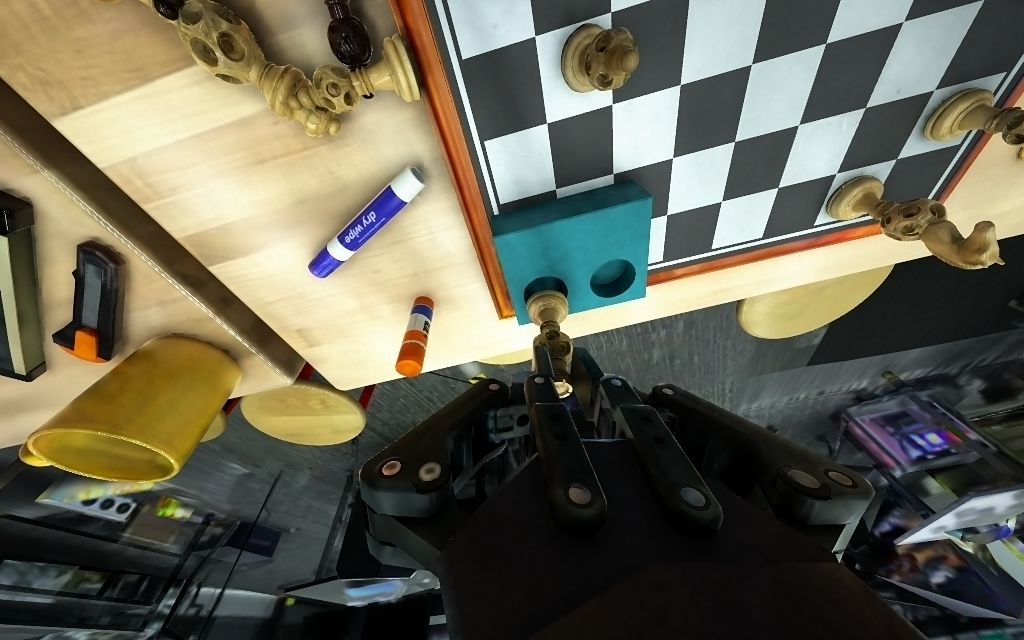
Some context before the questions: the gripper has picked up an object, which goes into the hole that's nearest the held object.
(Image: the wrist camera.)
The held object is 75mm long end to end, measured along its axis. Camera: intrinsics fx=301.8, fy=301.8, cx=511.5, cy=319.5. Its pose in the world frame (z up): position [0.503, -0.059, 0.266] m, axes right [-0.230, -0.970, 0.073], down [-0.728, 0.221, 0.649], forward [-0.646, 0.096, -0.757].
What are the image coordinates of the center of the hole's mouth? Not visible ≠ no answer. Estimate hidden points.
[545, 295]
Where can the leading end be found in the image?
[546, 305]
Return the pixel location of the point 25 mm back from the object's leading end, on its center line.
[550, 328]
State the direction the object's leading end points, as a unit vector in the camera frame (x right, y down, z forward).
[0.00, -0.66, 0.75]
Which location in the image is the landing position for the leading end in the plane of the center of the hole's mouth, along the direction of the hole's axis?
[545, 299]
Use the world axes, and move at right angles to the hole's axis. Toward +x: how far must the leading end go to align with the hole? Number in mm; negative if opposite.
4.4
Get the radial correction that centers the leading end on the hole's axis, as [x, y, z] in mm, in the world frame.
[4.4, -0.7, 0.0]
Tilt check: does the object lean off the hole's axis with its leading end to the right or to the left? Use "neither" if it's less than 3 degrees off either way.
right
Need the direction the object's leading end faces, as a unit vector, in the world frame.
[0.00, -0.08, -1.00]
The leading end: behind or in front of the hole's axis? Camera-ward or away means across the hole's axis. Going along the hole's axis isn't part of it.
behind
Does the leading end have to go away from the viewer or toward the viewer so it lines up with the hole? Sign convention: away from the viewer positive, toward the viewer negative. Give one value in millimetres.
-4.3
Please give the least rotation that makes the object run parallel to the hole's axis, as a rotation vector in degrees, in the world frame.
[4, 0, 0]
